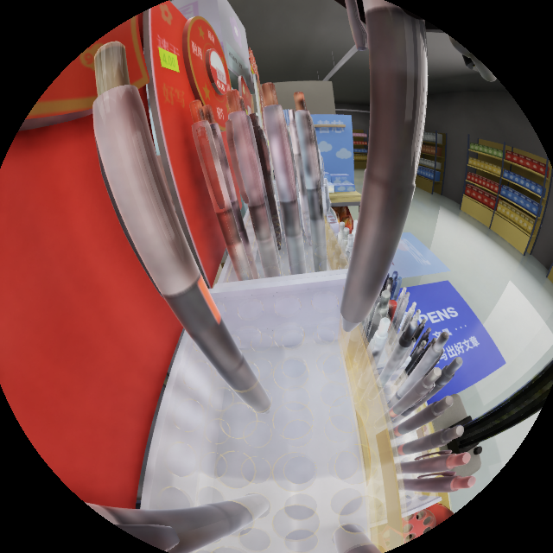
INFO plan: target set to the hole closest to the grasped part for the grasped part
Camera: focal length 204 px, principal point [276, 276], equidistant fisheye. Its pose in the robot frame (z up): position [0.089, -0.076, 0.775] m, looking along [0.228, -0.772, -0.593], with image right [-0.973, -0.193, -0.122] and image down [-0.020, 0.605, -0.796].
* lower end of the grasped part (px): [347, 328]
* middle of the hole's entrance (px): [332, 329]
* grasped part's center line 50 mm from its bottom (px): [383, 211]
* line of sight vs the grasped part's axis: 30°
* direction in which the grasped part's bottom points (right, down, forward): [0.09, 0.68, 0.73]
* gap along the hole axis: 2 mm
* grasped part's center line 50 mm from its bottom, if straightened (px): [363, 196]
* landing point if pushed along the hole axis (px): [346, 332]
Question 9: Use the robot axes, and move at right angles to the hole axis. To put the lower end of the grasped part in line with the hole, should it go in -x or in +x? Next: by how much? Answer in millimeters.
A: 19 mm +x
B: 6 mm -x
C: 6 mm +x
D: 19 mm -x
C
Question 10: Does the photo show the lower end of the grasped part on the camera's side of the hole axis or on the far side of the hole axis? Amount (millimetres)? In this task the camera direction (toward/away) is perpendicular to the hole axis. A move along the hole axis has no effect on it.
camera's side, 1 mm
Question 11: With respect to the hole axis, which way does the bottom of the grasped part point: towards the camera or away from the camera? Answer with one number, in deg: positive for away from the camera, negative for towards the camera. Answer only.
9
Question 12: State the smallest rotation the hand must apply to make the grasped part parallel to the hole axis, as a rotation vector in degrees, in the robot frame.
[10, 3, 0]
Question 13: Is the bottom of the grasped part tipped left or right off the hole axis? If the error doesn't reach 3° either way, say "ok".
left
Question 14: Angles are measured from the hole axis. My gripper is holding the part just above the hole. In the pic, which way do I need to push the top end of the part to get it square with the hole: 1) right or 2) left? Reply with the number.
2
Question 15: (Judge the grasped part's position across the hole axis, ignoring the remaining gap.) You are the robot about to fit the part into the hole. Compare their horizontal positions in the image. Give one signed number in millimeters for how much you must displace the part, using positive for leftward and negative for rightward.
+6 mm
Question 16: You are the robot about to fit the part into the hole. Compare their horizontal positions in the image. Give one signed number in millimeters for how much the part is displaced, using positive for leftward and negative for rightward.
-6 mm
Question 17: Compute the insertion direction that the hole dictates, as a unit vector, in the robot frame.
[0.00, 0.00, -1.00]
